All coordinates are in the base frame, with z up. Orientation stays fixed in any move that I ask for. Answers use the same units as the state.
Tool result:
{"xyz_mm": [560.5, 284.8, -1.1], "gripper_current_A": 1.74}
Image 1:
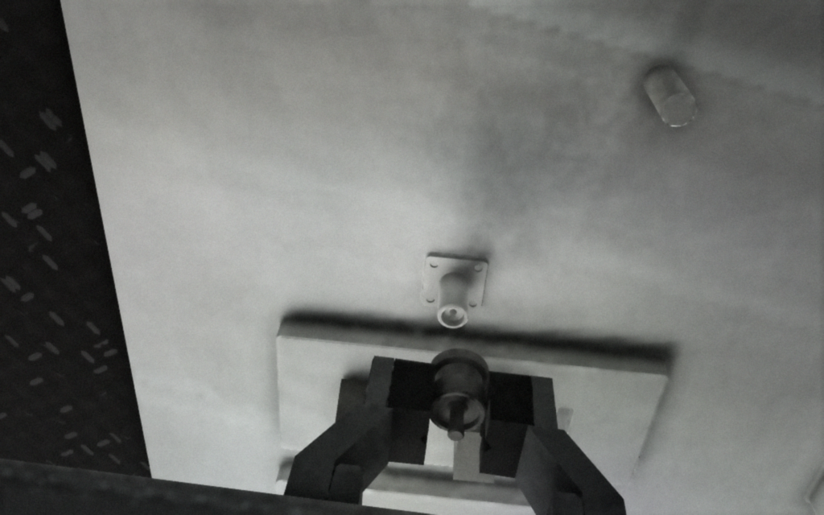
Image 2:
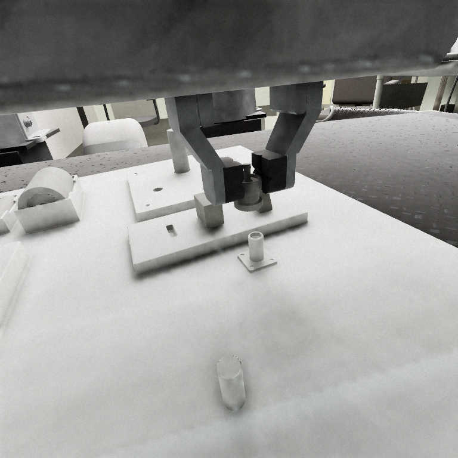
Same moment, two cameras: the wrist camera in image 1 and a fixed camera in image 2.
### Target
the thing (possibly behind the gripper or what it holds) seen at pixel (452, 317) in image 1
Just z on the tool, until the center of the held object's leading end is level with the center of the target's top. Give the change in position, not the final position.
[0.0, 0.0, -17.8]
